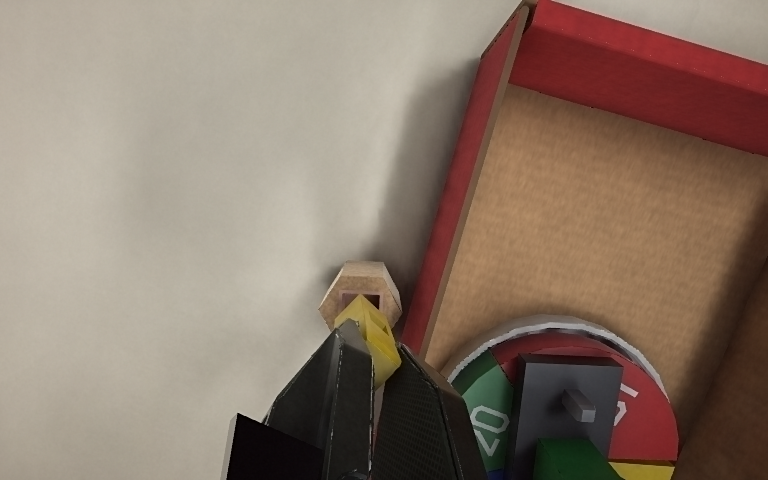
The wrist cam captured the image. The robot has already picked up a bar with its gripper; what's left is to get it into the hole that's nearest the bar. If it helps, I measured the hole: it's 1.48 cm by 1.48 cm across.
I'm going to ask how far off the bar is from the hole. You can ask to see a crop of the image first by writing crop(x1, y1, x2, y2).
crop(300, 260, 400, 360)
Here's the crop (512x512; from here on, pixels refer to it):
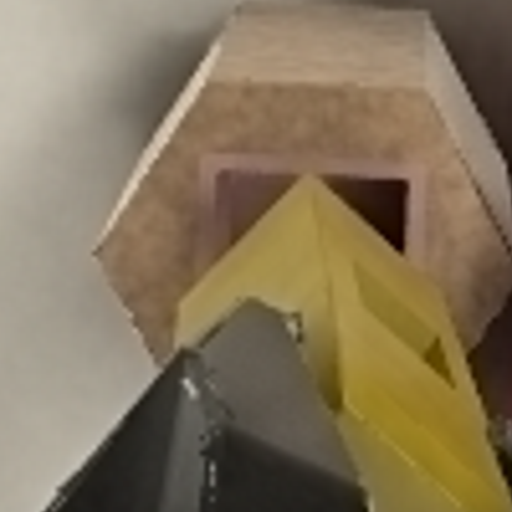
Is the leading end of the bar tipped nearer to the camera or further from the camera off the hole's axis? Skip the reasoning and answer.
further
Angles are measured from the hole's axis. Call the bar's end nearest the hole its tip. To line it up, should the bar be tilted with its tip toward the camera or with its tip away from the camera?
Tilt it 3° with its tip toward the camera.
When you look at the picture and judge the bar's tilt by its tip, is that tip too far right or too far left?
The tip is too far left.
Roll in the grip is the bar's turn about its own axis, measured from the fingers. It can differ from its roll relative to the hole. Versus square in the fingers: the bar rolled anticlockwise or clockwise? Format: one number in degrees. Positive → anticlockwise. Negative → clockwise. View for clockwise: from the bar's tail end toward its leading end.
-15
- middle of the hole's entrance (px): [309, 266]
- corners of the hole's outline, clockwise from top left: [216, 169], [409, 179], [400, 361], [210, 353]
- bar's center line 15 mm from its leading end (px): [322, 378]
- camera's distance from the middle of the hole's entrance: 13.8 cm
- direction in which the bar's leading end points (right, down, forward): [-0.12, -0.12, 0.99]
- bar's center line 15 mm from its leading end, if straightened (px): [297, 386]
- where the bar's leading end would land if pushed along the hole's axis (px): [314, 269]
